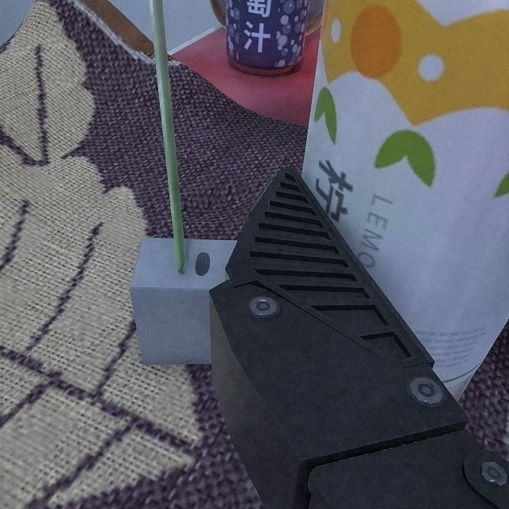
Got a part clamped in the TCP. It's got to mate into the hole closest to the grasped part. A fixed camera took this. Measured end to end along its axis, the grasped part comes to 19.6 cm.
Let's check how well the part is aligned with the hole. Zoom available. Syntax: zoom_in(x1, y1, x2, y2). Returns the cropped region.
zoom_in(120, 170, 270, 320)
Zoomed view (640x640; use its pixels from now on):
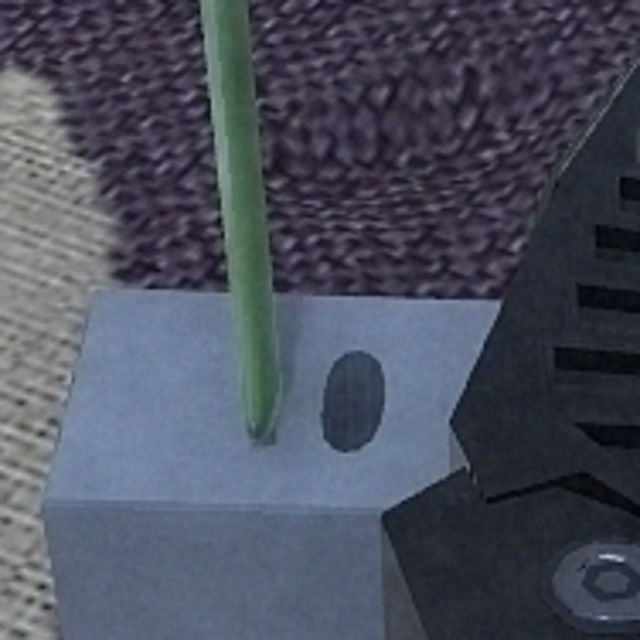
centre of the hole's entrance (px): (354, 400)
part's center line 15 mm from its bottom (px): (246, 224)
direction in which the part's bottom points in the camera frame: [0.00, 0.85, 0.52]
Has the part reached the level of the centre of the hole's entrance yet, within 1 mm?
yes
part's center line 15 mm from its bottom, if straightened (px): (253, 247)
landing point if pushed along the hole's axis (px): (264, 415)
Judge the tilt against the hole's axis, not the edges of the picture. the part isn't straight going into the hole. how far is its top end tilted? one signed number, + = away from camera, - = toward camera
+11°
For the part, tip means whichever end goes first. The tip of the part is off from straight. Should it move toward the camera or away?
away
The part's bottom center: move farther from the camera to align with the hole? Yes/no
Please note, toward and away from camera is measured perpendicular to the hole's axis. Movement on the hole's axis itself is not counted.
yes
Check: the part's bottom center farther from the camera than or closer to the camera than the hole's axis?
closer
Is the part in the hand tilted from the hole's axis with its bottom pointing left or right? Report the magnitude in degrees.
2° right
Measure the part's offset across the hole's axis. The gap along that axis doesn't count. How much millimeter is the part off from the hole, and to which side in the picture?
7 mm to the left
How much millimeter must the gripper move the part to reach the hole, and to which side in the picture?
7 mm to the right
